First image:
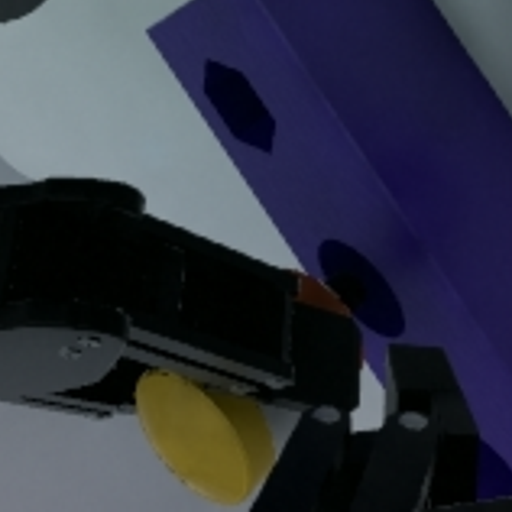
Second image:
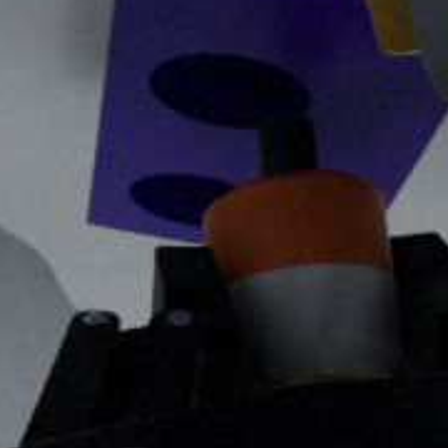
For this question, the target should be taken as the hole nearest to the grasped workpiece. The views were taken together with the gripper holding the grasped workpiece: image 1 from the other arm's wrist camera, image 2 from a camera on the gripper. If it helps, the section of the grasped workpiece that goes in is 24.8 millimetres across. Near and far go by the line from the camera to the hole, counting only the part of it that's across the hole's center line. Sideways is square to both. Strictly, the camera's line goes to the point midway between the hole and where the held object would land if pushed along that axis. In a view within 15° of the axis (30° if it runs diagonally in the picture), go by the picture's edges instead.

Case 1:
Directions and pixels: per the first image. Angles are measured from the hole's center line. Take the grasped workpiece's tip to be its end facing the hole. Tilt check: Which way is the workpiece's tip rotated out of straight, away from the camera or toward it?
The tip is rotated 13° away from the camera.
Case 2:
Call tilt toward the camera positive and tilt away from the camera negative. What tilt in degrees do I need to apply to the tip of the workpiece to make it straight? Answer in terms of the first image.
+13°
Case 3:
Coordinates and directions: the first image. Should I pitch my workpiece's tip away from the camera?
No.
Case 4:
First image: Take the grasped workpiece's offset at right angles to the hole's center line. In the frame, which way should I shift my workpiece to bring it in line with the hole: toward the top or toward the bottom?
bottom
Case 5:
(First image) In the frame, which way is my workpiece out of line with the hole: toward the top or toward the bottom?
top
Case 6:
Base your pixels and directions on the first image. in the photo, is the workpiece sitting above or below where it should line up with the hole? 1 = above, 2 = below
1
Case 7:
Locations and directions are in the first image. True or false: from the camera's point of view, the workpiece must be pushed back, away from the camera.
True
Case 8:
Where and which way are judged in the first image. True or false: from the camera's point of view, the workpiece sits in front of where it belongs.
True
